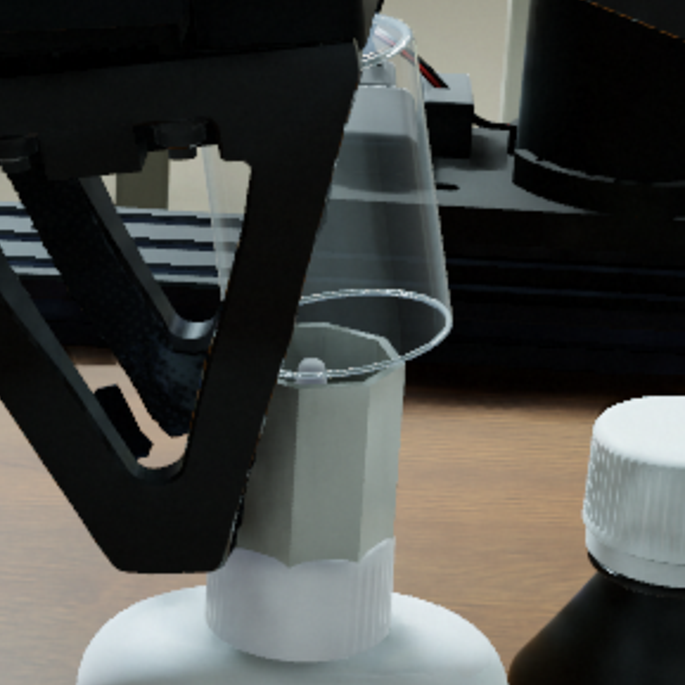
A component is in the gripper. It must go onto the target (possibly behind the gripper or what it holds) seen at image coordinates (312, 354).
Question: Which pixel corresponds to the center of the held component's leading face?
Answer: [340, 334]
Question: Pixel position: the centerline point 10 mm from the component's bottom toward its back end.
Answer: [331, 266]
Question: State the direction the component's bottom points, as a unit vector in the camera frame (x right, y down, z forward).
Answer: [0.12, 0.92, 0.37]
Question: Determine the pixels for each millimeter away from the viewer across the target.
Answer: 2.6
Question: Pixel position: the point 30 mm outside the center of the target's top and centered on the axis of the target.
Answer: [324, 147]
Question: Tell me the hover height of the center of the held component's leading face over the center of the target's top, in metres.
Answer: 0.0035
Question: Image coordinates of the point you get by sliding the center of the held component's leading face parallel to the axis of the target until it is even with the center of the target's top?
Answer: [339, 358]
